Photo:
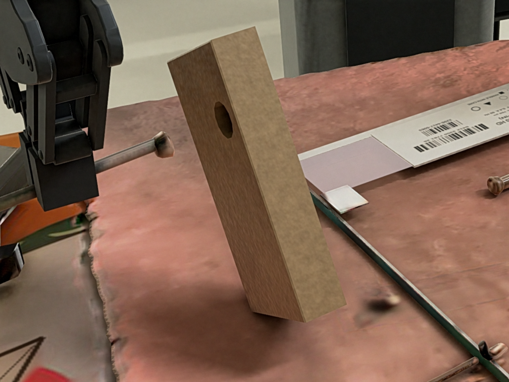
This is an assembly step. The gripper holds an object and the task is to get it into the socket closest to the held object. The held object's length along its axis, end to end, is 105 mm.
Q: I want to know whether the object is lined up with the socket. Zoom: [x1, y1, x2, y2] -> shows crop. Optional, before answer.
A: [50, 0, 300, 250]
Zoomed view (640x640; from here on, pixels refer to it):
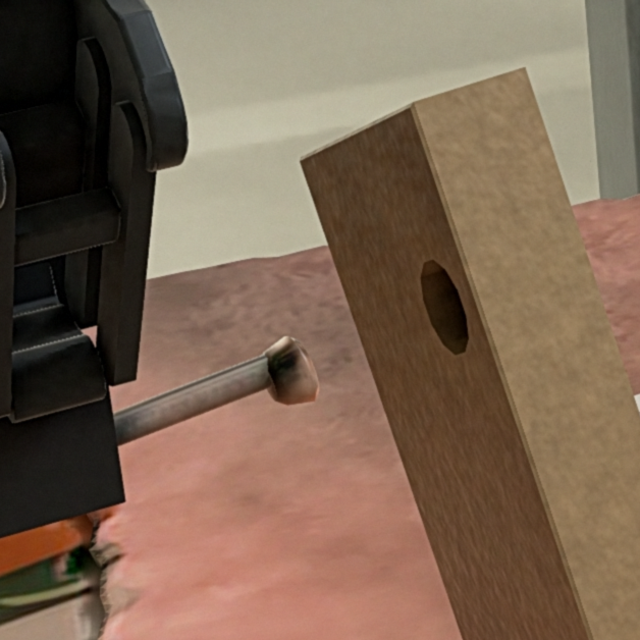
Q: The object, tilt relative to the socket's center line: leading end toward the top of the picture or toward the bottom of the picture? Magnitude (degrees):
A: 2° up
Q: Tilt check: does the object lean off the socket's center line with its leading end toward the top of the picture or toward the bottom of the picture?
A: Up
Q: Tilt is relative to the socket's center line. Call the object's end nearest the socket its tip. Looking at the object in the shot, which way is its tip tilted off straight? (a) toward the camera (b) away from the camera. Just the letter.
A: a
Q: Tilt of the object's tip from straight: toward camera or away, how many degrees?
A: Toward, 4°
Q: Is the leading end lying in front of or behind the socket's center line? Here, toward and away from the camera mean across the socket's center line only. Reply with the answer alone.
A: Behind
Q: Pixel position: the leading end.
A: (307, 365)
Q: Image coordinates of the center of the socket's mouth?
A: (444, 307)
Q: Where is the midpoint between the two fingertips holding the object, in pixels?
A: (38, 512)
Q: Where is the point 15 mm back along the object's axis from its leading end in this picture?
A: (201, 407)
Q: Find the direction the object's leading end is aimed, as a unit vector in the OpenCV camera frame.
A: [0.88, -0.37, 0.29]
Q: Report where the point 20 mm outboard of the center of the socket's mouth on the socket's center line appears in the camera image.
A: (306, 355)
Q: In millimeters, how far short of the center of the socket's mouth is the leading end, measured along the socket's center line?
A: 18 mm
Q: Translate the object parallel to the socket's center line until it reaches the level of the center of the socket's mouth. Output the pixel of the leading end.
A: (427, 323)
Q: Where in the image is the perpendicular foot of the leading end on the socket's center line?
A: (321, 350)
